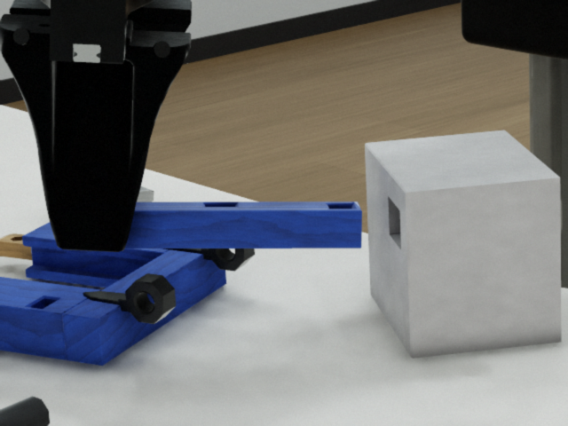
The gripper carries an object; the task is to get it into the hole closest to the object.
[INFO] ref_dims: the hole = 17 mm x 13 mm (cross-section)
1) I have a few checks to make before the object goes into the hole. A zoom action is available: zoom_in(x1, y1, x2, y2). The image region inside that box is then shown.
zoom_in(160, 50, 480, 370)
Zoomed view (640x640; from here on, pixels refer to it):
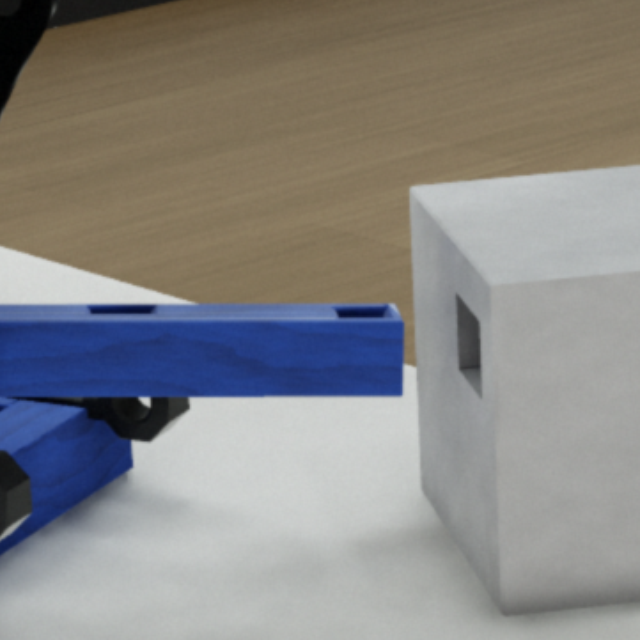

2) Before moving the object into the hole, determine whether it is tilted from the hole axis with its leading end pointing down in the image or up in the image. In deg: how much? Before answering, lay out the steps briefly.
Leading end at x=399, y=349
50 mm back along its center line: x=83, y=350
If it were straight, that would be at x=86, y=380
The difference has a component of 31.0 px up in the image
At about 6.37 px/mm, that's 31.0 / 6.37 = 4.9 mm
Its back end leans asin(4.9 / 50) = 6° that way, so its leading end points down in the image
So: Down, 6°

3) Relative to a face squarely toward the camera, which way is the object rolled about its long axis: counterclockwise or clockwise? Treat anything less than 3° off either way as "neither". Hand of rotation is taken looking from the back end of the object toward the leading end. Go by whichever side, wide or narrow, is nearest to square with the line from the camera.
Clockwise

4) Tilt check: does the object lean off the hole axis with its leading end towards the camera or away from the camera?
Towards

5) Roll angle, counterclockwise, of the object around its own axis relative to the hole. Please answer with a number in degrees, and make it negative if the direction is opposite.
6

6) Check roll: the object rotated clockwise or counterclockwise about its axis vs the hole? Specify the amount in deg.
Counterclockwise, 6°

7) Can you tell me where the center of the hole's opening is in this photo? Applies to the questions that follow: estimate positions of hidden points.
x=469, y=345

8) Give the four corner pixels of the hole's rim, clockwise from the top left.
x=455, y=292, x=479, y=321, x=482, y=400, x=458, y=369

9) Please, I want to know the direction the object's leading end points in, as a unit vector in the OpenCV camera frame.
[1.00, 0.00, 0.04]

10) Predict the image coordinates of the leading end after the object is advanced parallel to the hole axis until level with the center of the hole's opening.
x=468, y=342
